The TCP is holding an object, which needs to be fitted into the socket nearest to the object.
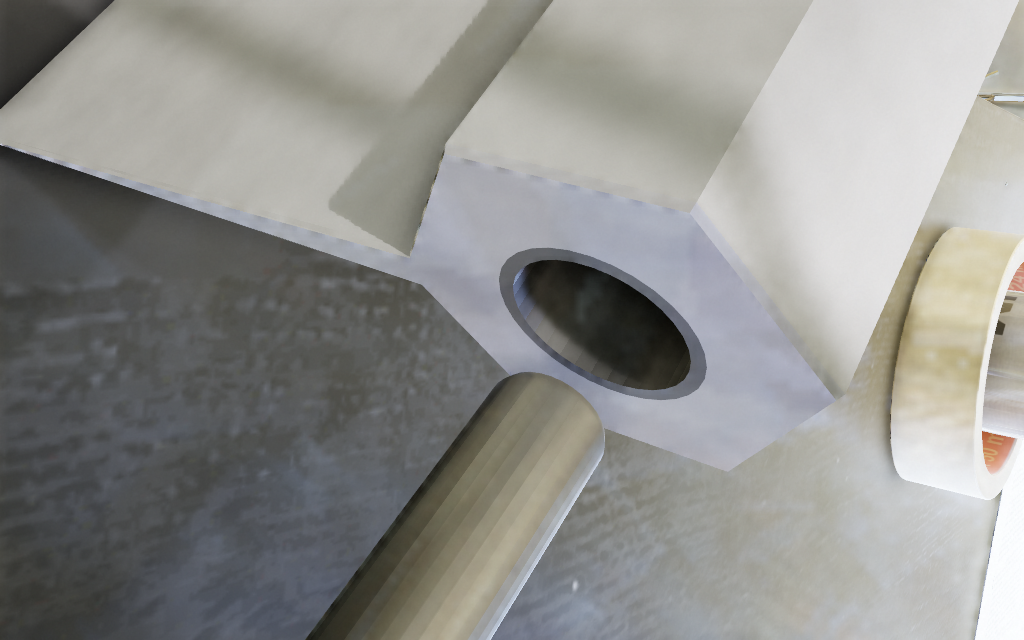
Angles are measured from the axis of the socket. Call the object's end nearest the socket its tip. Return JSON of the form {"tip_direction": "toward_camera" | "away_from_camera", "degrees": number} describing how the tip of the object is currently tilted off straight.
{"tip_direction": "away_from_camera", "degrees": 13}
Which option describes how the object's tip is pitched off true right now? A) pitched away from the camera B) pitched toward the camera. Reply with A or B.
A
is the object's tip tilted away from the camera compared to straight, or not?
yes
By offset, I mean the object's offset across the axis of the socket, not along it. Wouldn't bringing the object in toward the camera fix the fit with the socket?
Yes
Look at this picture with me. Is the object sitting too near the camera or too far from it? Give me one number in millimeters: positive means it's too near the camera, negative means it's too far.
-3.9 mm
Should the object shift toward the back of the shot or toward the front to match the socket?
Toward the front
